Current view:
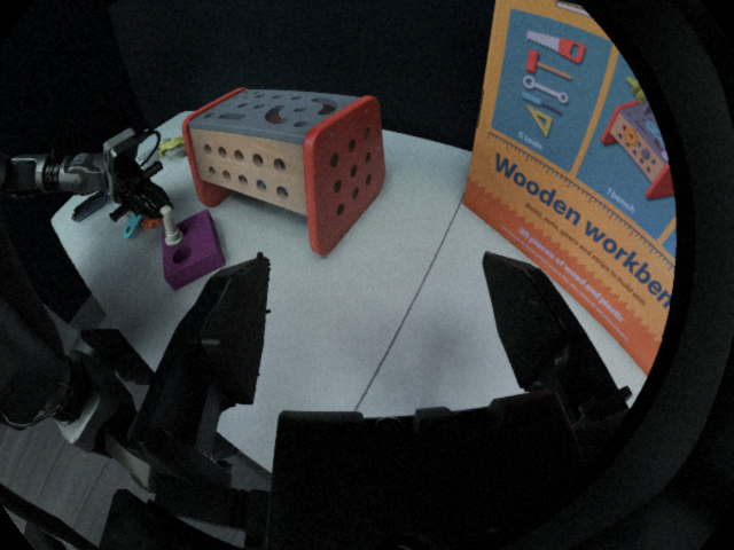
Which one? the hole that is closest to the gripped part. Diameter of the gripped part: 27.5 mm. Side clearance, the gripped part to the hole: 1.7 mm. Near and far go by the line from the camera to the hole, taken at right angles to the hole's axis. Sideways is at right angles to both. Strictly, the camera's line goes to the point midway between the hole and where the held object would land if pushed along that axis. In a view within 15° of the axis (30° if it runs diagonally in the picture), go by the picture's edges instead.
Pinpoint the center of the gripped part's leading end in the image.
(174, 239)
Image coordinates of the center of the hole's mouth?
(179, 232)
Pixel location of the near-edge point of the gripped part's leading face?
(178, 245)
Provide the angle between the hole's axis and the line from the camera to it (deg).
57.1 deg
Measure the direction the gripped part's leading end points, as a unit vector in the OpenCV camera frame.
[-0.24, 0.60, 0.76]
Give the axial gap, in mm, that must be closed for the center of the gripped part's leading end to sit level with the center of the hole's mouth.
3.0 mm
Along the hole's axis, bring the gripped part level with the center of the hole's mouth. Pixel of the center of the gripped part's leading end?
(175, 241)
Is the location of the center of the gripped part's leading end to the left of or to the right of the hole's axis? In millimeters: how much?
Left, 11.4 mm
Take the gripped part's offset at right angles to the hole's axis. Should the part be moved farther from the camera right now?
Yes
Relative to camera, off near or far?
Near
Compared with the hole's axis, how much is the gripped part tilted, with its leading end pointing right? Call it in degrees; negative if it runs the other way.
-11.6
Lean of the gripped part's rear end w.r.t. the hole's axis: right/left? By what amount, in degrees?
Right, 11.6 deg
